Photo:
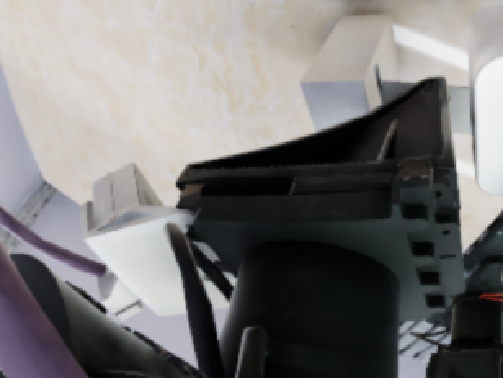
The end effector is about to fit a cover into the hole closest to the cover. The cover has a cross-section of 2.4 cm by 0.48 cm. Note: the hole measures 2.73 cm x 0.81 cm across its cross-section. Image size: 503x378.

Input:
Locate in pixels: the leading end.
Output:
[383, 101]
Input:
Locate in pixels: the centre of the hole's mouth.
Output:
[379, 85]
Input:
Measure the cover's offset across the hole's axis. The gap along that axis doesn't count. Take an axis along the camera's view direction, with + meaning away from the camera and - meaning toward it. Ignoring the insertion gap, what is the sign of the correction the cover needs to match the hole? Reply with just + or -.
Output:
+
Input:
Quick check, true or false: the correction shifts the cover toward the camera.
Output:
False
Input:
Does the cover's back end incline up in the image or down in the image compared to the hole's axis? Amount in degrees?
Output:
Down, 6°
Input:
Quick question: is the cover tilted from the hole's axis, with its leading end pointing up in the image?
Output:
Yes
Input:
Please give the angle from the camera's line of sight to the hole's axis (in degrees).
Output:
76°
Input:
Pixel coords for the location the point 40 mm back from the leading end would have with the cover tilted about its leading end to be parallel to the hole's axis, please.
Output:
[458, 100]
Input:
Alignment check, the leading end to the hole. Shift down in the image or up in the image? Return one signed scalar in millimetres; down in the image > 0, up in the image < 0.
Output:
-9.1
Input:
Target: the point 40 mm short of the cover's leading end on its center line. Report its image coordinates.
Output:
[455, 108]
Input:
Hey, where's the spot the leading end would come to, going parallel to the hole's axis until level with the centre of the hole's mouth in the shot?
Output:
[372, 101]
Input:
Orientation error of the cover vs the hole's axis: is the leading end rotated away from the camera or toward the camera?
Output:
Away
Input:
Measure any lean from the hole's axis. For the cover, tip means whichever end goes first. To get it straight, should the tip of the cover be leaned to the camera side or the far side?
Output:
Lean it 11° to the camera side.
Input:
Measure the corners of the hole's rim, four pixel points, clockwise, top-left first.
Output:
[377, 61], [384, 100], [381, 108], [374, 68]
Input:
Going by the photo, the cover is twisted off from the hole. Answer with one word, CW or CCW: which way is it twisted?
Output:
CW
